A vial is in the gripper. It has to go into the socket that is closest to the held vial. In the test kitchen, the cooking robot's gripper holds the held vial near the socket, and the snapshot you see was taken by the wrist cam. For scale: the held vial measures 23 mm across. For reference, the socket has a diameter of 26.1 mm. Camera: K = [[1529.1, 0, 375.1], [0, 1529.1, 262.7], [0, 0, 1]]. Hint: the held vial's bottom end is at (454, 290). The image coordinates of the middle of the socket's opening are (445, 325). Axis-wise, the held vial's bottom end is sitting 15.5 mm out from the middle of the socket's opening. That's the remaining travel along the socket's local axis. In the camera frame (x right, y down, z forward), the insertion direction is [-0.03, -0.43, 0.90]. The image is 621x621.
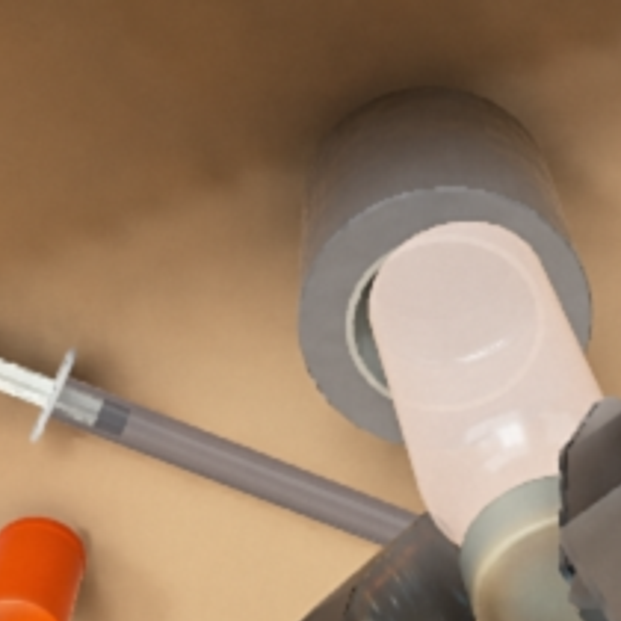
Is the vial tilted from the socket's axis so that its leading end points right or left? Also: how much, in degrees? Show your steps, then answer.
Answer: Leading end at (454, 290)
50 mm back along its center line: (561, 574)
If it were straight, that would be at (492, 514)
The difference has a component of 60.2 px right
At about 9.95 px/mm, that's 60.2 / 9.95 = 6.1 mm
Its rear end leans asin(6.1 / 50) = 7° that way, so its leading end points left
Answer: 7° left
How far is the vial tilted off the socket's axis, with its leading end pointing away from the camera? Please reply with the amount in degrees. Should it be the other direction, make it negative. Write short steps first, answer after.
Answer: Leading end at (454, 290)
50 mm back along its center line: (561, 574)
If it were straight, that would be at (492, 514)
The difference has a component of 78.1 px farther from the camera
At about 8.15 px/mm, that's 78.1 / 8.15 = 9.6 mm
Its rear end leans asin(9.6 / 50) = 11° that way, so its leading end points closer to the camera
Answer: -11
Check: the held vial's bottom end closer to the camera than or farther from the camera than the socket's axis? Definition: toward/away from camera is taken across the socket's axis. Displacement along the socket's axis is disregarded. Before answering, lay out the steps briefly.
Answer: Leading end at (454, 290), socket at (445, 325)
Gap along the axis ≈ 15.5 mm
Pushed straight in, it lands at (445, 241)
Its miss has a component of 83.4 px closer to the camera
Scale that way ≈ 6.42 px/mm
Offset = 83.4 / 6.42 = 13.0 mm
Answer: Closer
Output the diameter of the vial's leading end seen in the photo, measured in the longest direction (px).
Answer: 178
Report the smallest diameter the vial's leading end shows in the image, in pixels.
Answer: 139
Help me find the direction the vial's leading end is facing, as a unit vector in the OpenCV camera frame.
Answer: [-0.18, -0.57, 0.80]
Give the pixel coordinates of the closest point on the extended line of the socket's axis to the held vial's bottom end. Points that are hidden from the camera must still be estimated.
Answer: (453, 379)
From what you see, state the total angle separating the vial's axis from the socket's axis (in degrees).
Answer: 13
